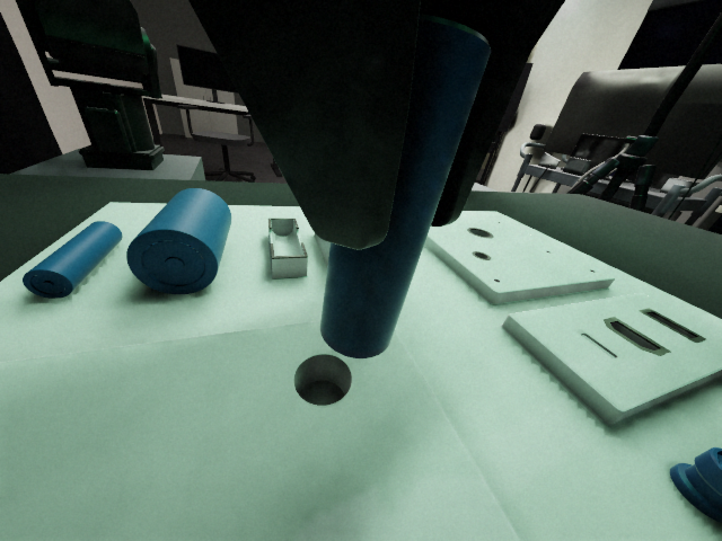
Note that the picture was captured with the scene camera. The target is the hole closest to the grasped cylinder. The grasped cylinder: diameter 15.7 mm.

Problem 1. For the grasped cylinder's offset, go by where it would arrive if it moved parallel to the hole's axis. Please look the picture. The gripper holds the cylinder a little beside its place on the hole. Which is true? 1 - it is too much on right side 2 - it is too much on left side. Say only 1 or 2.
1

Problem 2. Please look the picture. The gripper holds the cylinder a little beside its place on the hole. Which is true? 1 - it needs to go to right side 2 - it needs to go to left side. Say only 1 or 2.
2

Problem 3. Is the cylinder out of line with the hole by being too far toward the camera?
Yes

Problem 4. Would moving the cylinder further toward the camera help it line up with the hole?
No

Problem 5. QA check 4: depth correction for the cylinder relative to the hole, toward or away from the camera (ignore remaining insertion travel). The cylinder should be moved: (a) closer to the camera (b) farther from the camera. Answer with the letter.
b

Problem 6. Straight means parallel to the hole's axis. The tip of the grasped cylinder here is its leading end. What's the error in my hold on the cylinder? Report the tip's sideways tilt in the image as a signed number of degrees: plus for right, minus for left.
-2.3°

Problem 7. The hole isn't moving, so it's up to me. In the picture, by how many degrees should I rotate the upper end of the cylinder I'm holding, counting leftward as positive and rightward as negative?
2.3°
